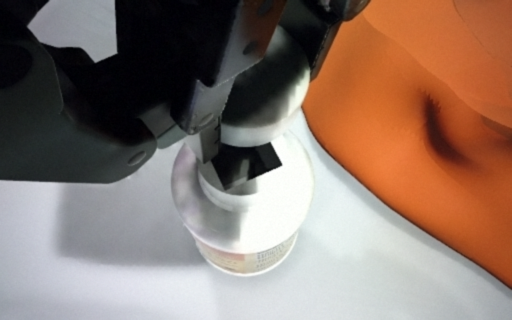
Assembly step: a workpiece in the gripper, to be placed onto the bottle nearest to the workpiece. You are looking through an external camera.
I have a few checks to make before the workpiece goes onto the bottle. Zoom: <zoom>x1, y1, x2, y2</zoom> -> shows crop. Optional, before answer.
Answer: <zoom>100, 0, 370, 270</zoom>
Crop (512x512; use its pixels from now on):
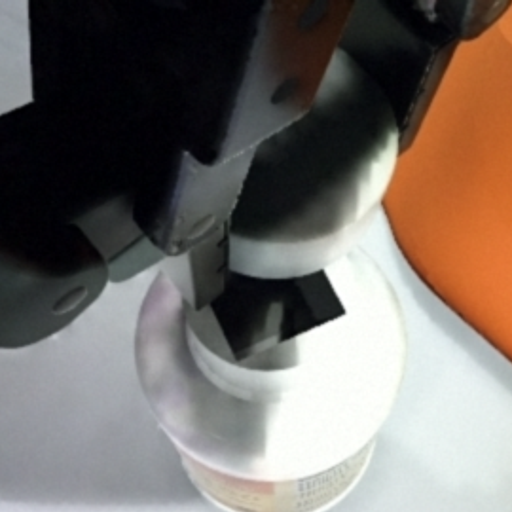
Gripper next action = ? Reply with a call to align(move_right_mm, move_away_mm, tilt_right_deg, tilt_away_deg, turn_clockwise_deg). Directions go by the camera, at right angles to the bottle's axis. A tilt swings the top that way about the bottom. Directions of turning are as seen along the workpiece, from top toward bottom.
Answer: align(-1.6, -18.8, -4, 5, 0)
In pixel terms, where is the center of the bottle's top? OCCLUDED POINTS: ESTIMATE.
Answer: [268, 288]
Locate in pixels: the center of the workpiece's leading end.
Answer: [272, 175]
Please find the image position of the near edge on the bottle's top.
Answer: [271, 371]
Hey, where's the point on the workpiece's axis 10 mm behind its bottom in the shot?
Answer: [276, 147]
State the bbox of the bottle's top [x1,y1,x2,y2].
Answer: [181, 212, 355, 370]
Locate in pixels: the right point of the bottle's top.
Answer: [356, 284]
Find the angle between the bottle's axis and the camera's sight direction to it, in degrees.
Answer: 24°
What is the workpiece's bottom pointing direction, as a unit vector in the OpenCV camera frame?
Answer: [-0.09, 0.32, 0.94]
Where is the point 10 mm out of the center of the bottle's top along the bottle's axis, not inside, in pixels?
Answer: [267, 263]
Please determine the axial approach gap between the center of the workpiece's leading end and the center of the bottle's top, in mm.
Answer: 7.0 mm
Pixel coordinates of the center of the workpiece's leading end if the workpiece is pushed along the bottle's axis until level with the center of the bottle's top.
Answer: [273, 195]
